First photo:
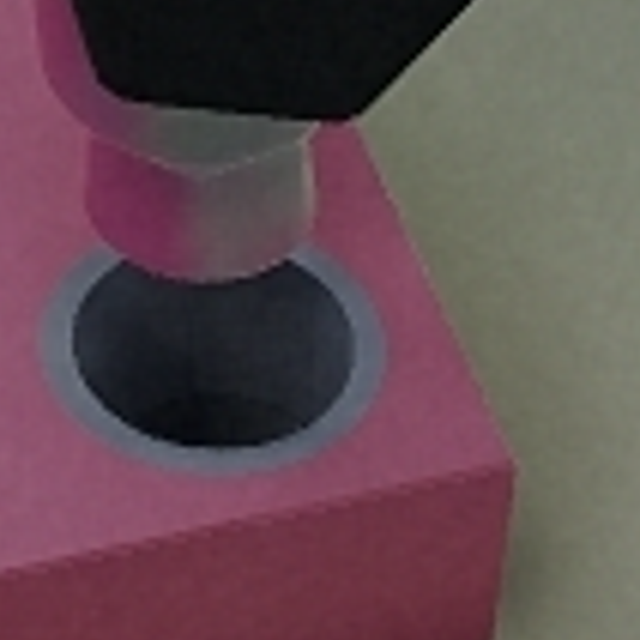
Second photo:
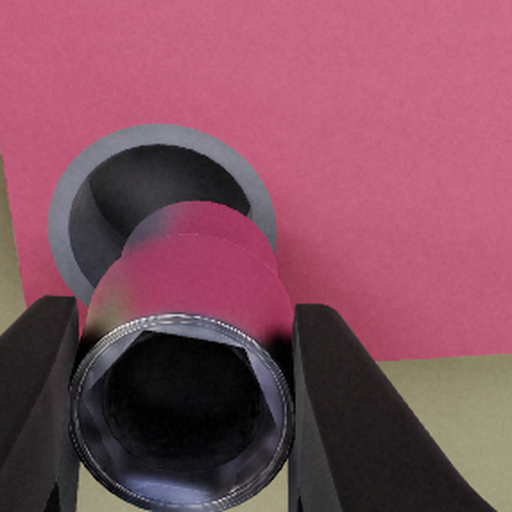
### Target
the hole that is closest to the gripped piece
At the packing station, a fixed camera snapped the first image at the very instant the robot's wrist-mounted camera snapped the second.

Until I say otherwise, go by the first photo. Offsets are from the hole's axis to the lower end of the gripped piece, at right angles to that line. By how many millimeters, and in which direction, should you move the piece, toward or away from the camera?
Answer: 4 mm toward the camera
